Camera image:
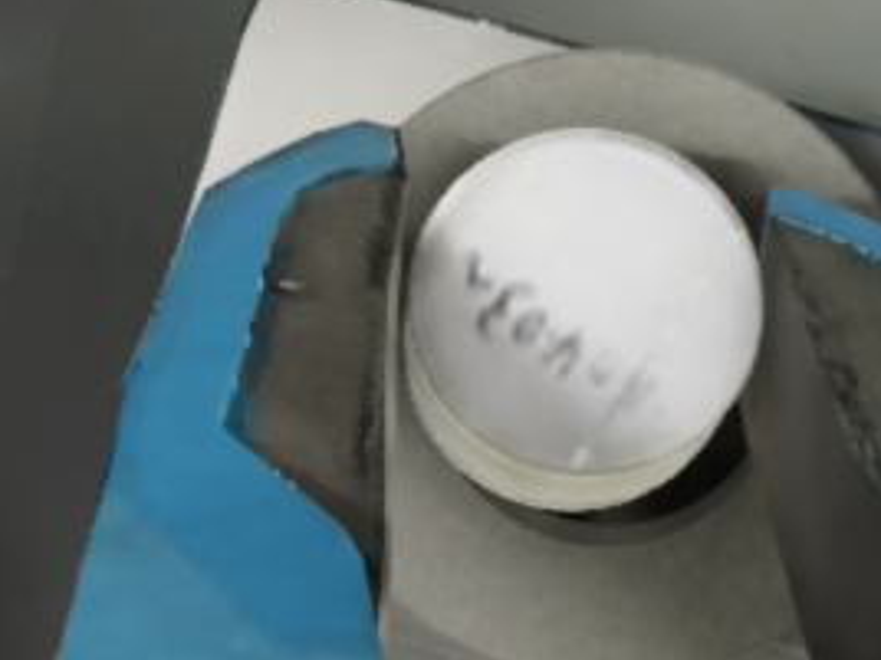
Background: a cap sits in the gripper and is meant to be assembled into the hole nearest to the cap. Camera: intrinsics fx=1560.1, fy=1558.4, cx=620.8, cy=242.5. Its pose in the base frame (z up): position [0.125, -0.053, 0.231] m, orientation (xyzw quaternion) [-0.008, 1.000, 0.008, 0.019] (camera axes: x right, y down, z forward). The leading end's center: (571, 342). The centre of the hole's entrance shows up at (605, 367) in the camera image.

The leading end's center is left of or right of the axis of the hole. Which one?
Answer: left
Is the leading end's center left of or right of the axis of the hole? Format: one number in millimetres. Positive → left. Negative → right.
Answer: 3.7
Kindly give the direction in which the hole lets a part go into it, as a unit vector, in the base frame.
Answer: [0.00, 0.00, -1.00]
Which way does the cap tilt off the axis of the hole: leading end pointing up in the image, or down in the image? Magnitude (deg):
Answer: 17 degrees down
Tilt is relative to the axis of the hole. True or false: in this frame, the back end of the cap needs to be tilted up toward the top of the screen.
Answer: False
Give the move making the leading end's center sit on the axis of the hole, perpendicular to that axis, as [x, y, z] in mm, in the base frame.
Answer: [-3.7, 3.8, 0.0]
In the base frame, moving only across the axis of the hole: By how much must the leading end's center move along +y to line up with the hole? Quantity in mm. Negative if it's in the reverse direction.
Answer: 3.8
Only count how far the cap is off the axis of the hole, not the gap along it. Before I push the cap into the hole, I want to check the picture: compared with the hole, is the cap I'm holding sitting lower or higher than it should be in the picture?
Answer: higher
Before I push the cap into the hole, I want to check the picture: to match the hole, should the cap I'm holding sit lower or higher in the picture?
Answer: lower
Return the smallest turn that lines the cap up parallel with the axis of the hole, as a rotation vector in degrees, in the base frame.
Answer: [-17, 8, 0]
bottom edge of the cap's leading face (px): (575, 510)
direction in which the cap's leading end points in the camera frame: [-0.10, 0.28, 0.96]
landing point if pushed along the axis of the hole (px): (576, 337)
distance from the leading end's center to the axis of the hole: 5.3 mm
